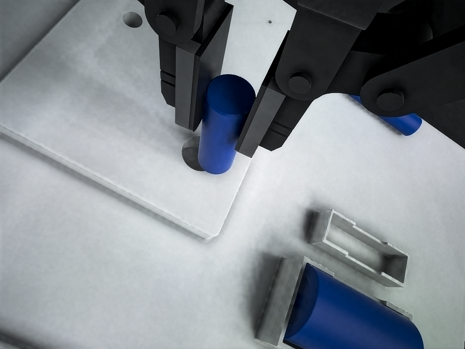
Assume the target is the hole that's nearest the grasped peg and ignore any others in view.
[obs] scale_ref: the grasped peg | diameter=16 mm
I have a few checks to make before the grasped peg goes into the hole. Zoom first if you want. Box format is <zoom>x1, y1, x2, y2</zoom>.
<zoom>140, 60, 310, 230</zoom>
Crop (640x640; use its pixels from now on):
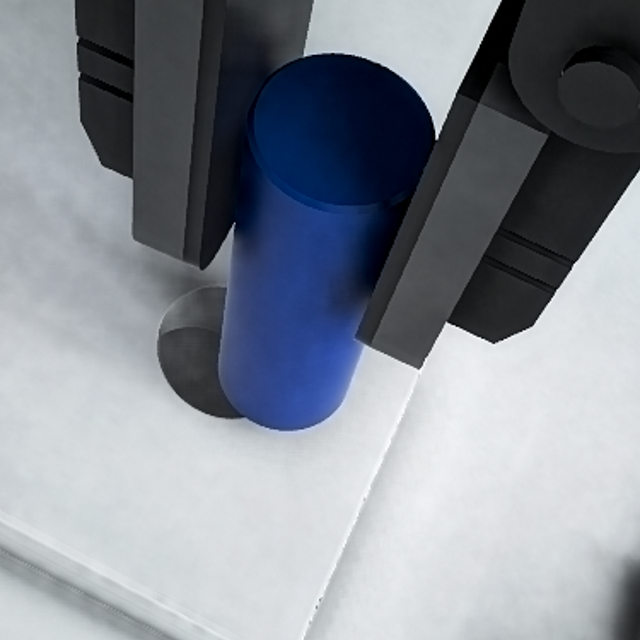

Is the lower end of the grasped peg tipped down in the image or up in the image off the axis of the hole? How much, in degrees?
down, 4 degrees

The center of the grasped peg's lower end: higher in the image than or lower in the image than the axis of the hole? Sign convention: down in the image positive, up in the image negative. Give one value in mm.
2.6

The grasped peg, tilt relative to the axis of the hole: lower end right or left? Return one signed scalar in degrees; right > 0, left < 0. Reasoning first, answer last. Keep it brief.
Lower end at [284, 370]
30 mm back along its center line: [315, 244]
If it were straight, that would be at [381, 269]
The difference has a component of 63.7 px left
At about 9.62 px/mm, that's 63.7 / 9.62 = 6.6 mm
Its top leans asin(6.6 / 30) = 13° that way, so its lower end points right
Answer: 13

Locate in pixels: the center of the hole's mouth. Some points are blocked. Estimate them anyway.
[226, 351]

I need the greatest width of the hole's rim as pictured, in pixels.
139 px

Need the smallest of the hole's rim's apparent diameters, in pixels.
124 px

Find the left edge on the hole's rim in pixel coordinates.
[157, 341]

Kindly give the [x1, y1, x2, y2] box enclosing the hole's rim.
[158, 287, 291, 416]

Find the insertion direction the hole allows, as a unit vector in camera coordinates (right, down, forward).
[-0.36, 0.29, 0.89]

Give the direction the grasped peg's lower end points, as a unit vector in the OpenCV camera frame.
[-0.15, 0.37, 0.92]

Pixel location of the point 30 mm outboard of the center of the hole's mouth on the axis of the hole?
[308, 247]

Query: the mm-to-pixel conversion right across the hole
8.0

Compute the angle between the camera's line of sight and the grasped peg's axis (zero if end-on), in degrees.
25 degrees

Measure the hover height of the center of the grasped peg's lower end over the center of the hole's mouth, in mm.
3.0 mm

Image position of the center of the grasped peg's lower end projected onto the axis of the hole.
[233, 342]

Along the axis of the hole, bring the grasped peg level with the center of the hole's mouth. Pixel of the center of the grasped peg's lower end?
[276, 378]

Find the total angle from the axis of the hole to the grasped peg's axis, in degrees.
13 degrees
